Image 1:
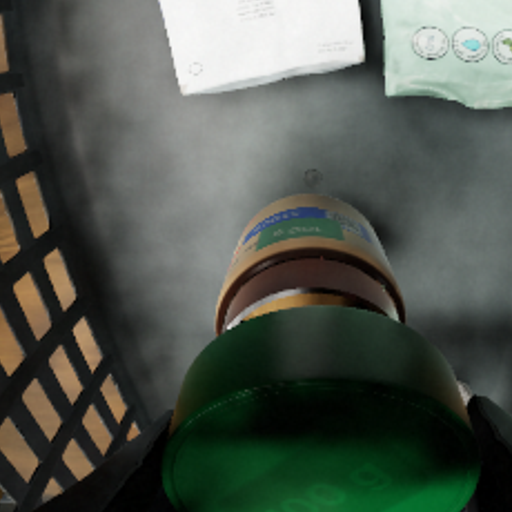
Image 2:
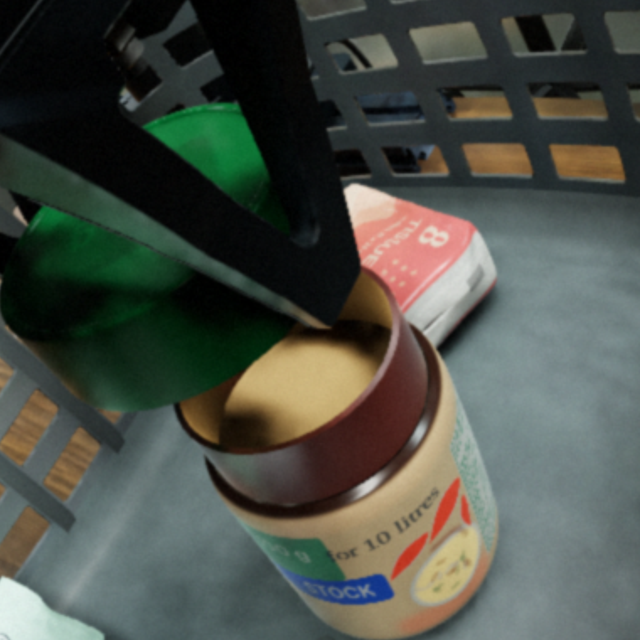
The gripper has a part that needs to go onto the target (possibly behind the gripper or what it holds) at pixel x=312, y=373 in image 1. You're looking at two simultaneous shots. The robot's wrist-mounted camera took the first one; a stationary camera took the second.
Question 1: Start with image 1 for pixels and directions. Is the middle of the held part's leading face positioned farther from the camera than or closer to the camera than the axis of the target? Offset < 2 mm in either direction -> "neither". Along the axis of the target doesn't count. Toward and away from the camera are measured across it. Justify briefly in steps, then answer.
Image 1: leading end at [319, 427], target at [312, 373]
Image 2: leading end at [187, 282], target at [280, 348]
Let g be the gap along the axis, d the offset away from image 1's camera, and s the offset to the right in image 1
s ≈ 1.3 mm
In image 1 it looks 12.7 mm out along the axis: 0.65 g + 0.76 d - 0.01 s = 12.7
In image 2 it looks -7.8 mm across the axis (right is positive): 0.83 d - 0.55 s = -7.8
Solving: g = 29.5 mm, d = -8.5 mm
So: Closer

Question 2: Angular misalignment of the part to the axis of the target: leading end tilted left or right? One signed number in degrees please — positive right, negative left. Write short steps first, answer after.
Leading end at [319, 427]
20 mm back along its center line: [321, 497]
If it were straight, that would be at [323, 497]
The difference has a component of 1.7 px left
At about 4.88 px/mm, that's 1.7 / 4.88 = 0.3 mm
Its rear end leans asin(0.3 / 20) = 1° that way, so its leading end points right
So: 1

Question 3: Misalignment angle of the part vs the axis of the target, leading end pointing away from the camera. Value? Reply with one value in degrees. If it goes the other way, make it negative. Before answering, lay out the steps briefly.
If it were straight, the part would be seen about 47° from end-on
It's seen about 47° from end-on
Its rear end leans 47 - 47 = 0°
So: 0

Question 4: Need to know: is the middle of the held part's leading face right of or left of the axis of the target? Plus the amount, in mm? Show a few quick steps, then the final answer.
Leading end at [319, 427], target at [312, 373]
Gap along the axis ≈ 29.7 mm
Pushed straight on, it lands at [316, 351]
Its miss has a component of 4.3 px right
Scale that way ≈ 3.38 px/mm
Offset = 4.3 / 3.38 = 1.3 mm
So: 1.3 mm right
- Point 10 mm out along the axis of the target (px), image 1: [313, 396]
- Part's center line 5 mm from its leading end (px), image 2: [173, 265]
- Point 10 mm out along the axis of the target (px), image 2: [258, 318]
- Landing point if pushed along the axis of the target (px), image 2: [257, 375]
